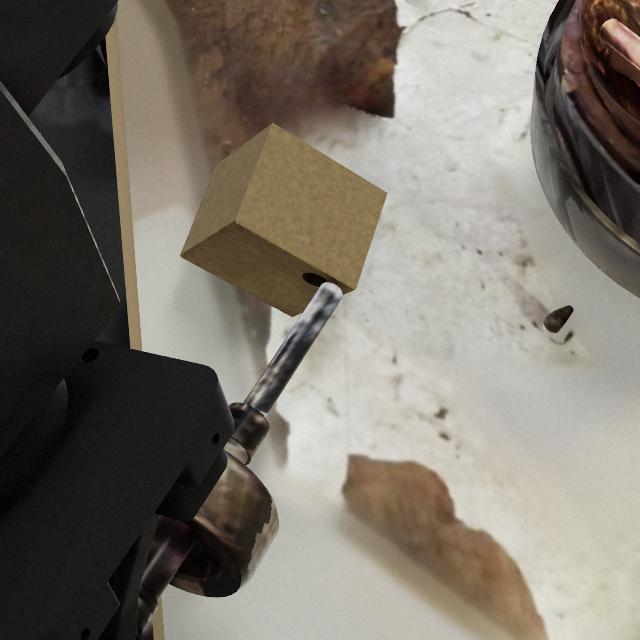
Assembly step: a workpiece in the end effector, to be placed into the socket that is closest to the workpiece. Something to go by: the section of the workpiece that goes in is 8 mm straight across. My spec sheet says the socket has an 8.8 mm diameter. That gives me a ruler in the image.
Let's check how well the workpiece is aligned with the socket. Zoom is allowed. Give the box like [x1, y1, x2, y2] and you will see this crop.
[260, 240, 390, 370]
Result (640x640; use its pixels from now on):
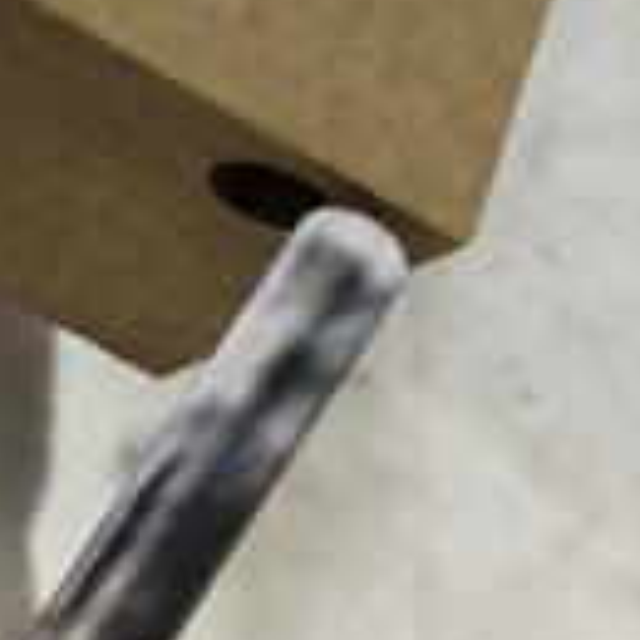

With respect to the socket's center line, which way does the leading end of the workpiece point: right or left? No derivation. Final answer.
right

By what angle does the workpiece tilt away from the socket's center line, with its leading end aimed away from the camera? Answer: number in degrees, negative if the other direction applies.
15
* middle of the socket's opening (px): (272, 196)
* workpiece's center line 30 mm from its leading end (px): (151, 563)
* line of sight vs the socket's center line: 65 deg
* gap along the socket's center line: 2.1 mm
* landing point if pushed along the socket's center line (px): (367, 218)
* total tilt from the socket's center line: 19 deg
